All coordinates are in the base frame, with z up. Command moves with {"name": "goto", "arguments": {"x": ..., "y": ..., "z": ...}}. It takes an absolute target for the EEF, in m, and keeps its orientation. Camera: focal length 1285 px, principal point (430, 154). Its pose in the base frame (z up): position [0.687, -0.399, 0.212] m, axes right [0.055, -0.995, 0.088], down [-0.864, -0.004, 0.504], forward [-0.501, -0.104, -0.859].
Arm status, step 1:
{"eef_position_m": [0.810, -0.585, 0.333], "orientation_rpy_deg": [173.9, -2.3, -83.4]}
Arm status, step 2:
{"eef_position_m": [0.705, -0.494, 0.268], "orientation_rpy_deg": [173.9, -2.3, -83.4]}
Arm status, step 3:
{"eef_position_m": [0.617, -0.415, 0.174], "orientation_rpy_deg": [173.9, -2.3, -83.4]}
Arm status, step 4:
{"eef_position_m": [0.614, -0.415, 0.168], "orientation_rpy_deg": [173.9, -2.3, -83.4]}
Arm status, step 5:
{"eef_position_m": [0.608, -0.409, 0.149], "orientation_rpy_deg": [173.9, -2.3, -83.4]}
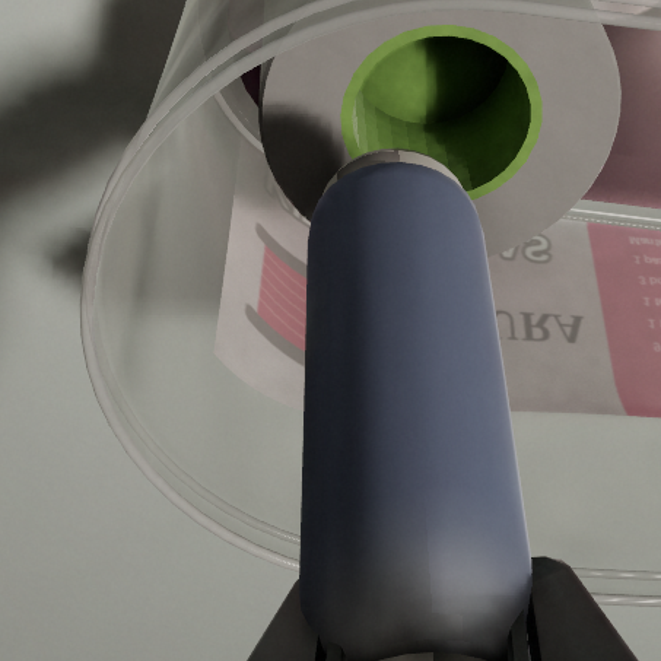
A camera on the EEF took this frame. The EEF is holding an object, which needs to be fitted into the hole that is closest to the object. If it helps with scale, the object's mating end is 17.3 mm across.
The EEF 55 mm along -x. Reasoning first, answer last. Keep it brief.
Now at [0.608, -0.409, 0.149]
Move by [-0.055, 0.000, 0.000]
x: 0.608 - 0.055 = 0.553
y: -0.409 + 0.000 = -0.409
z: 0.149 + 0.000 = 0.149
So: {"name": "goto", "arguments": {"x": 0.553, "y": -0.409, "z": 0.149}}
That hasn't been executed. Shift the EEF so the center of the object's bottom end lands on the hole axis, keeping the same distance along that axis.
{"name": "goto", "arguments": {"x": 0.608, "y": -0.416, "z": 0.149}}
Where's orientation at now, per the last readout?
[173.9, -2.3, -83.4]
